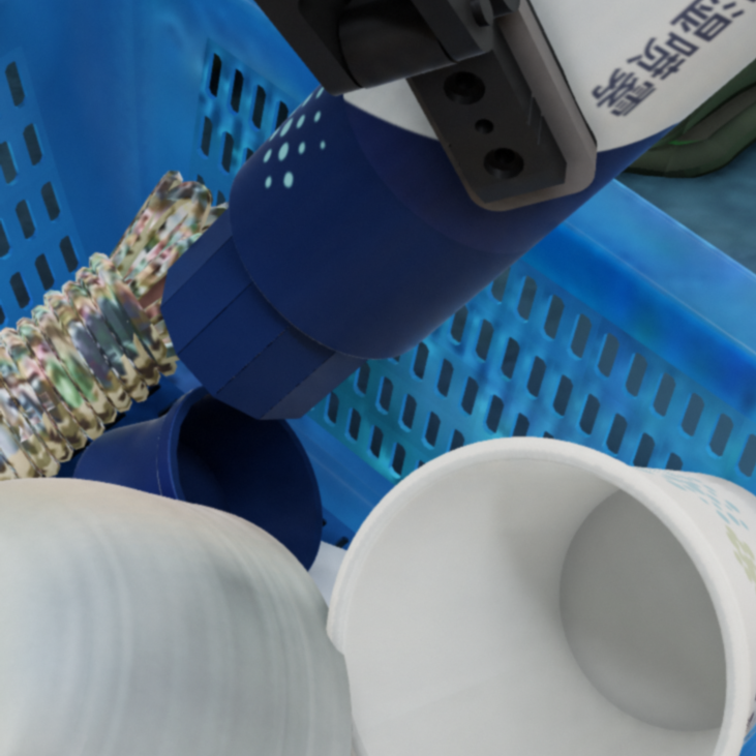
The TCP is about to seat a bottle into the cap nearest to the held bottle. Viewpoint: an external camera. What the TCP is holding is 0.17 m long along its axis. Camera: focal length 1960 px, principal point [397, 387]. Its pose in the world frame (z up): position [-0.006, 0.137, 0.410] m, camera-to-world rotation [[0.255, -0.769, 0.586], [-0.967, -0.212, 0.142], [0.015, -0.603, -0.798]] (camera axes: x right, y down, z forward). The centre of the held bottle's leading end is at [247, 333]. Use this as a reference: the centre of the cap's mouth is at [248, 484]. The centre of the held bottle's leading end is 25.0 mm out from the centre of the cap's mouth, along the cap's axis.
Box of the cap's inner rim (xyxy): [177, 391, 315, 578]
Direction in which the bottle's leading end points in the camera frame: [-0.59, 0.49, 0.64]
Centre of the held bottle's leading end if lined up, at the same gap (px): [334, 446]
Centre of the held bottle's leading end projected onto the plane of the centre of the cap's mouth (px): [163, 375]
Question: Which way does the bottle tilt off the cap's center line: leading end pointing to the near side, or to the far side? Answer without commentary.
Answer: Far side
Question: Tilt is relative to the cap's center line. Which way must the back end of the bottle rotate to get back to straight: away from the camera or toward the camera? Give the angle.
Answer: Away from the camera, 7°
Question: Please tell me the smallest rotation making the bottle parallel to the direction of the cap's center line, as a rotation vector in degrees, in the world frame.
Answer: [14, 0, -2]
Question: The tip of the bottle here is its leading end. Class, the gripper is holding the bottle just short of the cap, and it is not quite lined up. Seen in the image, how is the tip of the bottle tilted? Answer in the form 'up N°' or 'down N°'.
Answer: down 12°
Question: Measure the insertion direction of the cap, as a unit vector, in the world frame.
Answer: [-0.13, 0.74, -0.66]
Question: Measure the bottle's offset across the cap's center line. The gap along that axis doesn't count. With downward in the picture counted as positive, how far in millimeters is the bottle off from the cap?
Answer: -29.0 mm
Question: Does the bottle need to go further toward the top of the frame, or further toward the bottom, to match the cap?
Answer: Further toward the bottom
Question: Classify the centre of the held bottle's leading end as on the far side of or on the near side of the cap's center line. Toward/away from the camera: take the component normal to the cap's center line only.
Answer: Near side
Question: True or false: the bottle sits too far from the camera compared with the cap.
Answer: False
